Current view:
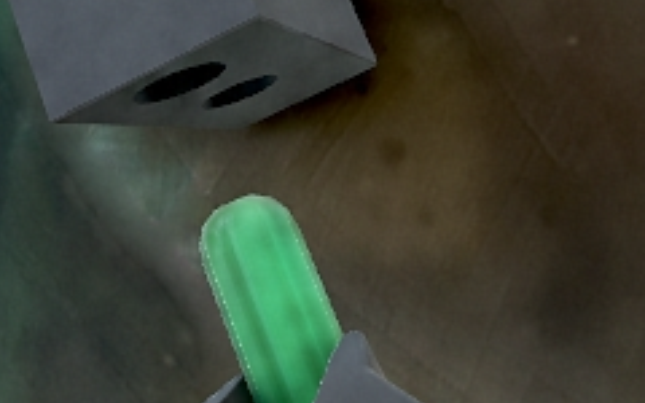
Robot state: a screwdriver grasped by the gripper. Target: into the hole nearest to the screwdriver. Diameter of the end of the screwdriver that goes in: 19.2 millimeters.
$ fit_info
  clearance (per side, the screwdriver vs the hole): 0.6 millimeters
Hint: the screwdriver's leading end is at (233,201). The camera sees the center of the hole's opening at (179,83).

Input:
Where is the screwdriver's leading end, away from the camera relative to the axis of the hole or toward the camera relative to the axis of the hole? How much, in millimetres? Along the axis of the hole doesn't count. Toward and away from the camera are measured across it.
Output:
Hard to tell from this view: somewhere between 11.0 mm toward and 0.0 mm. I'd look again from closer, or from another side.
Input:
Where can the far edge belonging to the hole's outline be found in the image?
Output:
(184,94)
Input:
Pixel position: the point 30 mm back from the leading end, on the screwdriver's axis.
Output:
(293,352)
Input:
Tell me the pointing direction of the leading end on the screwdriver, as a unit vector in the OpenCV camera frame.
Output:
[-0.38, -0.89, 0.25]
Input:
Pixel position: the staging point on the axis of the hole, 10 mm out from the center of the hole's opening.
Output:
(196,127)
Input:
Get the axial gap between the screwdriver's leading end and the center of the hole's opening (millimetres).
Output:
27.2 mm
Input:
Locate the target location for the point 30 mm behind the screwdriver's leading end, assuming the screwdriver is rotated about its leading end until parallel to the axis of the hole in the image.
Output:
(291,352)
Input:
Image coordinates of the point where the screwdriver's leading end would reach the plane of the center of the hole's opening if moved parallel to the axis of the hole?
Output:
(185,74)
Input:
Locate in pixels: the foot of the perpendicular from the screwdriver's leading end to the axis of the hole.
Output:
(226,206)
